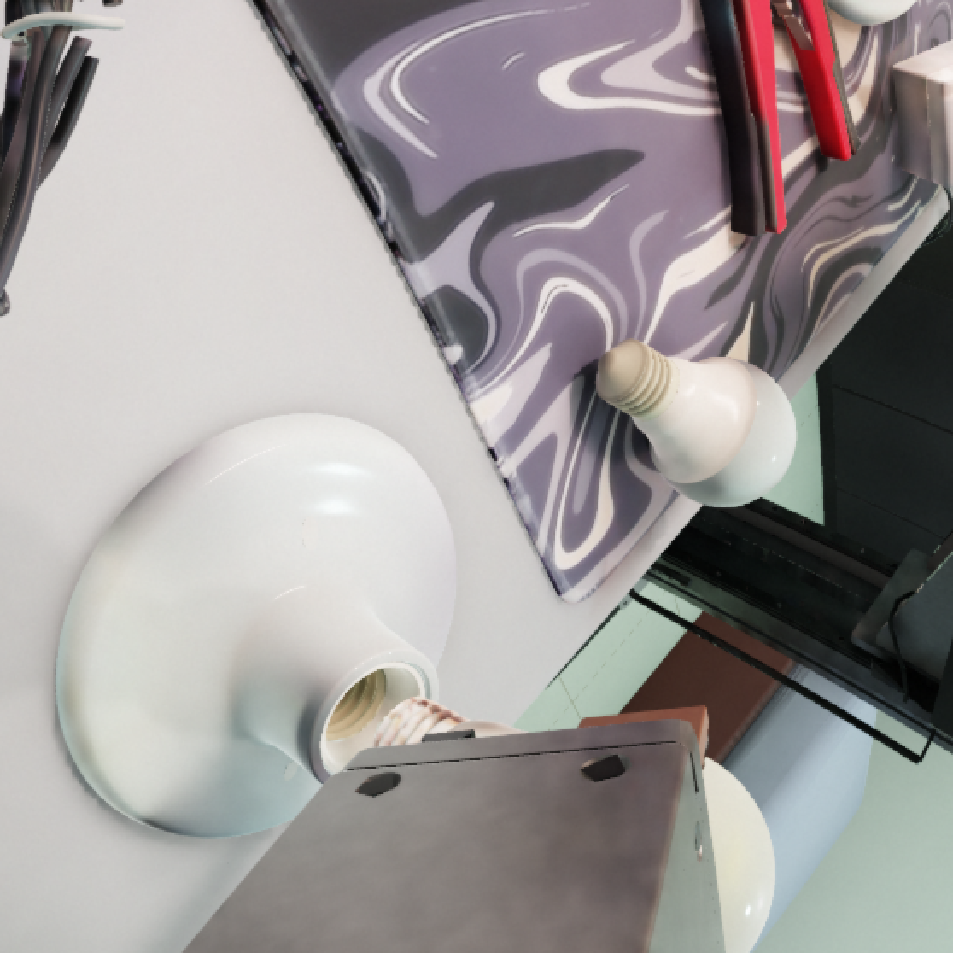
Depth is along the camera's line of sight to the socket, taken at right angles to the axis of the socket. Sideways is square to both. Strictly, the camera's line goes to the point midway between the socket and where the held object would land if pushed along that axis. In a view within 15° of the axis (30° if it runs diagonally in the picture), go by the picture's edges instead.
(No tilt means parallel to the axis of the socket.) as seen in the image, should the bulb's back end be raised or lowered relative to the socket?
it should be lowered.
